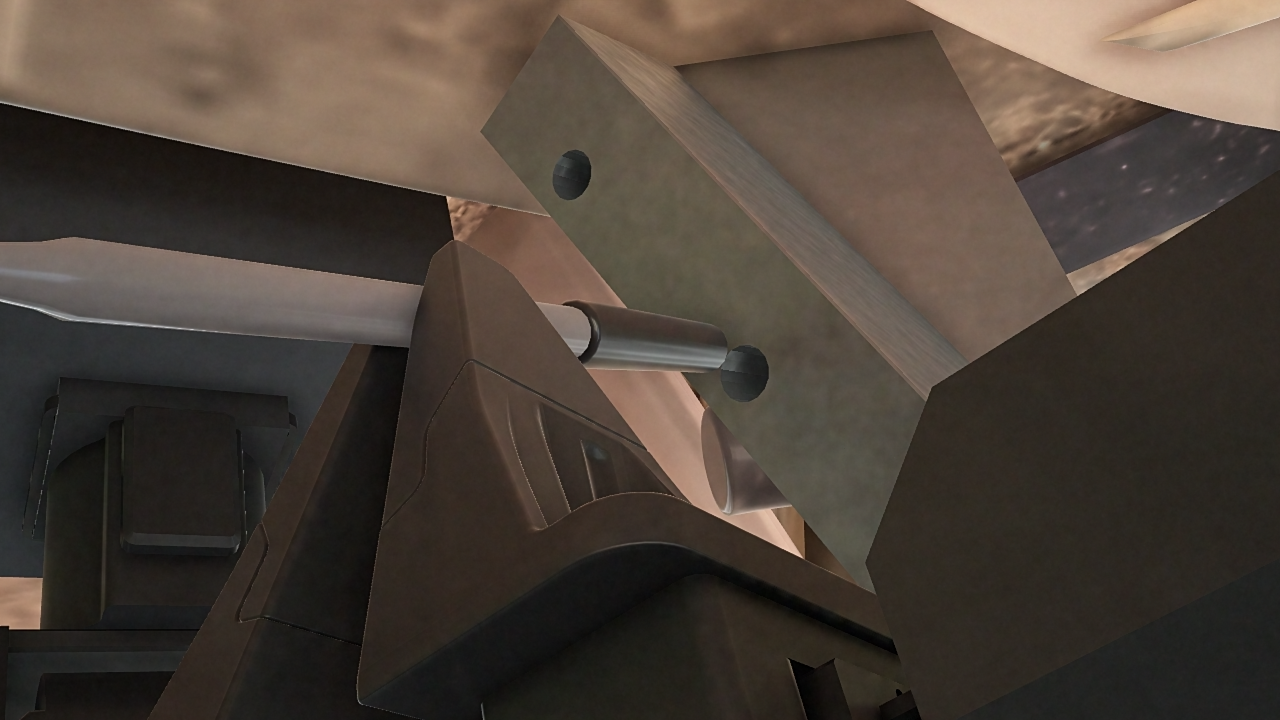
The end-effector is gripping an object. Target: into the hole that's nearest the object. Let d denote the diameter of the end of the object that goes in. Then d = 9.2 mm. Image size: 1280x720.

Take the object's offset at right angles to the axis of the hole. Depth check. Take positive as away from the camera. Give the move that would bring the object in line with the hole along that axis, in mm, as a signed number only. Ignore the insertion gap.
+1
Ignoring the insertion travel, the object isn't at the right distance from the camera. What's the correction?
Move it farther from the camera.
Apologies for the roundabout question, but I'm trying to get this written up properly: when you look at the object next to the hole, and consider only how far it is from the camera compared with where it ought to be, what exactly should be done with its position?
Move it farther from the camera
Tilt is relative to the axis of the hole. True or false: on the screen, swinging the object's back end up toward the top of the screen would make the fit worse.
False
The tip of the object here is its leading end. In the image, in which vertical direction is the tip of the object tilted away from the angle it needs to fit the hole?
Up
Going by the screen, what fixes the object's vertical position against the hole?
Bring it lower
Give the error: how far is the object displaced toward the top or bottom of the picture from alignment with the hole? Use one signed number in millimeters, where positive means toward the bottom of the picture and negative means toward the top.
-3 mm
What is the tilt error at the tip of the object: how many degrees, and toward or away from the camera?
7.5° away from the camera
